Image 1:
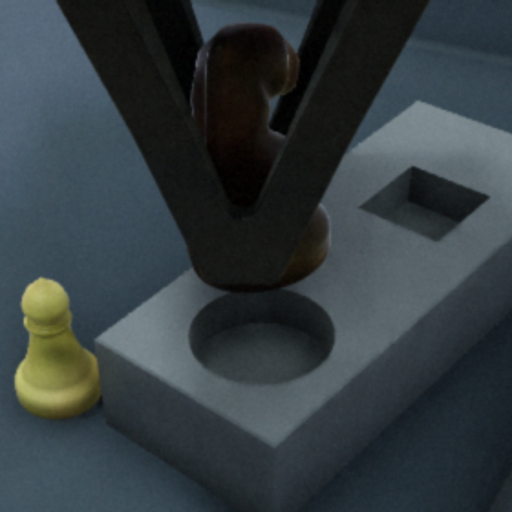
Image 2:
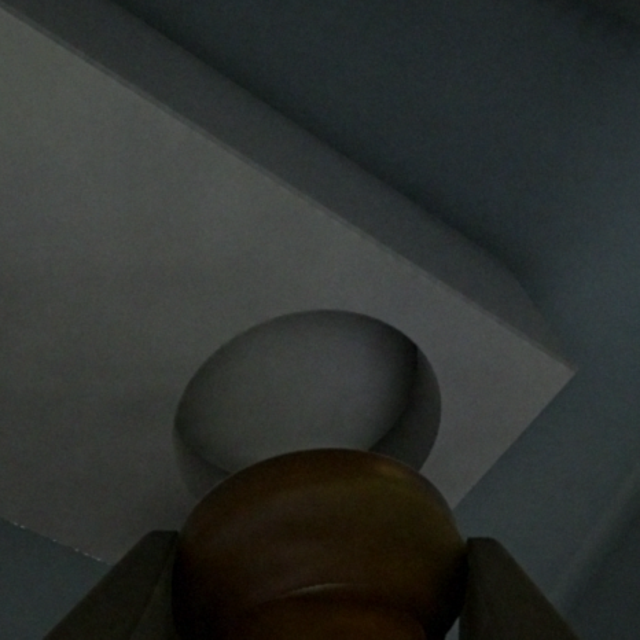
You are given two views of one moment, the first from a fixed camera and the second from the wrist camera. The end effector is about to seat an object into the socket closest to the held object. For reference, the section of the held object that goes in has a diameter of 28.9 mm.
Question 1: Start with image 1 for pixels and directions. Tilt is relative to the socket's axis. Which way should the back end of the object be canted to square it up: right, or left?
It should be canted right.

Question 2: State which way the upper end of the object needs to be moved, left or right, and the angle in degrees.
Right, 7.4 degrees

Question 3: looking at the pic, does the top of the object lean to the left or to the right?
left

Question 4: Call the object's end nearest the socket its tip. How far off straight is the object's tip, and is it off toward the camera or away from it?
5.2°, toward the camera

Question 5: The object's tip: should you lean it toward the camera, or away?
away

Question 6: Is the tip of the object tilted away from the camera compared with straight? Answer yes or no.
no

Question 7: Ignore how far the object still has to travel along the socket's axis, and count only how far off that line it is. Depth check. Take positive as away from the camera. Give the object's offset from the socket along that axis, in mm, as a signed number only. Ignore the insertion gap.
+2.9
